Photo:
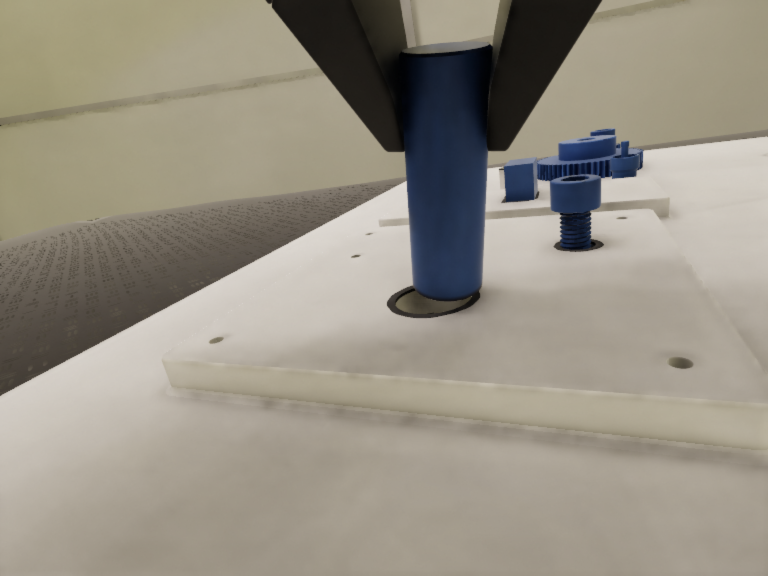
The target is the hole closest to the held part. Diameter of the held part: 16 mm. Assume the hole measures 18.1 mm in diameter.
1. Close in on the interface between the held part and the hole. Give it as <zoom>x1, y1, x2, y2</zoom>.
<zoom>200, 0, 630, 430</zoom>
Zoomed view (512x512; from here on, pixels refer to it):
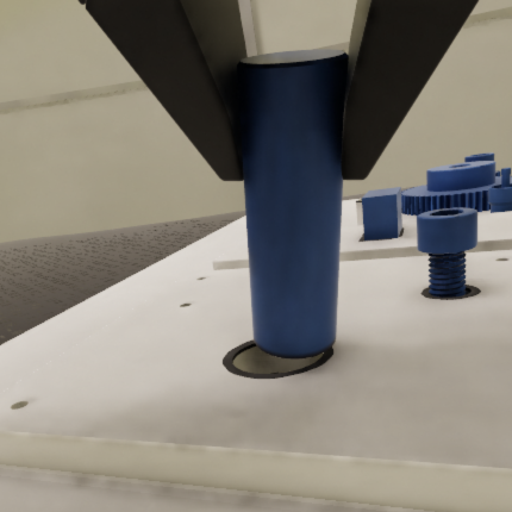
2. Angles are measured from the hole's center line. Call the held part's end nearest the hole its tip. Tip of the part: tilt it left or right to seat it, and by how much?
Right by 5°
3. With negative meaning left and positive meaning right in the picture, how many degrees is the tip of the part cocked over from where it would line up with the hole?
-5°
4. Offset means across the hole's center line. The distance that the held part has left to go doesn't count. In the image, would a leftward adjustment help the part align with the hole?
Yes
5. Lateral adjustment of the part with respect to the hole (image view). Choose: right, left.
Left
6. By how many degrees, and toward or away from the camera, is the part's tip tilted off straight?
13 degrees, away from the camera.
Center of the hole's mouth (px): [277, 354]
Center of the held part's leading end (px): [294, 337]
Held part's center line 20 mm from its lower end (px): [293, 241]
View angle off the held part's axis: 57 degrees
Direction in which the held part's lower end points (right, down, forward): [0.09, 0.83, 0.55]
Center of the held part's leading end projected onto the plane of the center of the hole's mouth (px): [296, 352]
